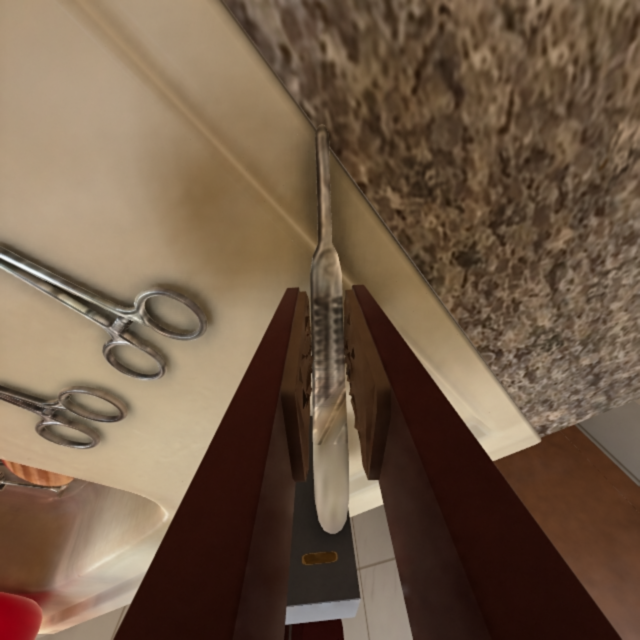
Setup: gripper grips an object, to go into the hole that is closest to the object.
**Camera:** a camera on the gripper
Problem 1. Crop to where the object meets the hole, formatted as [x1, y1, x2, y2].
[230, 420, 380, 570]
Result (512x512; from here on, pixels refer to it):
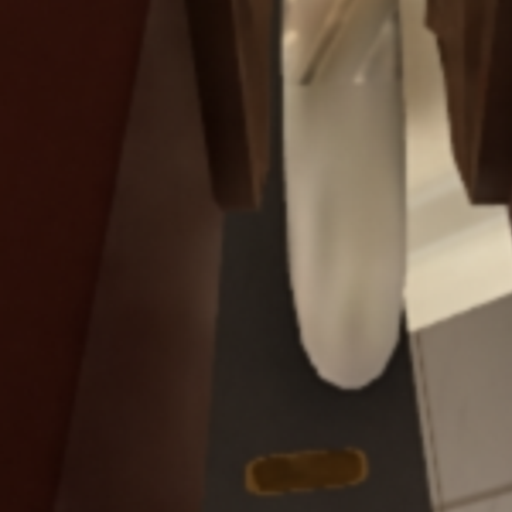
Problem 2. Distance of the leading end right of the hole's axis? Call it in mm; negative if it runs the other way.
5.9
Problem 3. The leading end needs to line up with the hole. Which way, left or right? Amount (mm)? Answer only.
5.9 mm left
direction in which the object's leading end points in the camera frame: [0.03, 0.97, 0.22]
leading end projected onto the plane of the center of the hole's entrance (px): (353, 432)
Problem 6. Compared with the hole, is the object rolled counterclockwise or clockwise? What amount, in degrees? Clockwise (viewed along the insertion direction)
1 deg clockwise
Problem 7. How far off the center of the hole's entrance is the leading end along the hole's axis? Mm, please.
Unclear from nearly end-on: about 14 to 29 mm. A side view would help.
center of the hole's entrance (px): (306, 471)
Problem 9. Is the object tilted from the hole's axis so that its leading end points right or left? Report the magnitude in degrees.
1 deg left
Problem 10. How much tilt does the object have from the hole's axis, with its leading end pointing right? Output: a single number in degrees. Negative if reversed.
-1
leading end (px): (351, 382)
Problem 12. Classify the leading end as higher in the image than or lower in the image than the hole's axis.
higher
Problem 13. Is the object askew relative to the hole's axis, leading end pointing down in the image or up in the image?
down
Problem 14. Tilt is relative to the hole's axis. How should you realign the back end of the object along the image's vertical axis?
Tilt it down
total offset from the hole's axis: 6.8 mm
